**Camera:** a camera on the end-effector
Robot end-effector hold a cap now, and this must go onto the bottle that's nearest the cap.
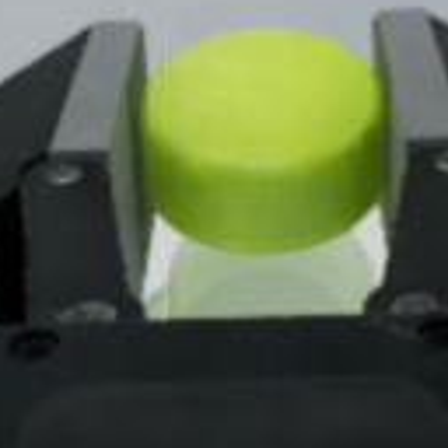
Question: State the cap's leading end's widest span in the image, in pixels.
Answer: 242 px
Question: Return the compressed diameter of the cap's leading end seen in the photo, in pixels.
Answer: 154 px
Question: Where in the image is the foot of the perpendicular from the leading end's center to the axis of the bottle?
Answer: (273, 249)
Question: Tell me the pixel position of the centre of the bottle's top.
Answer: (272, 283)
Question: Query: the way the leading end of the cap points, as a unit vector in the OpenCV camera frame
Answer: [0.07, 0.88, 0.47]
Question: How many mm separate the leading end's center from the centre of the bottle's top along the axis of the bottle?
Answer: 7.6 mm
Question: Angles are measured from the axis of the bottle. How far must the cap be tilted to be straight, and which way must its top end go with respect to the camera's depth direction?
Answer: 15 degrees, top end toward the camera
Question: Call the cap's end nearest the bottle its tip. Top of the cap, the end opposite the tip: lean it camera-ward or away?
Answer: Camera-ward
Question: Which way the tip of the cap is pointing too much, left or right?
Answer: It points too much to the right.
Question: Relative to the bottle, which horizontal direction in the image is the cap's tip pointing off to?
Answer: Right
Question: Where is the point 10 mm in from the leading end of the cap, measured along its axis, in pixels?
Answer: (260, 105)
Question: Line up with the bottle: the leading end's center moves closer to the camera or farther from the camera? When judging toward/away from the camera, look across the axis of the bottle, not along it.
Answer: closer
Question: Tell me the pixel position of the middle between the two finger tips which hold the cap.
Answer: (263, 113)
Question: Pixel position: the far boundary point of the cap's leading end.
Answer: (268, 99)
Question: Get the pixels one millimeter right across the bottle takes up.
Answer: 8.2
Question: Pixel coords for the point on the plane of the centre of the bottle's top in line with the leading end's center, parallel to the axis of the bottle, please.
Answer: (263, 206)
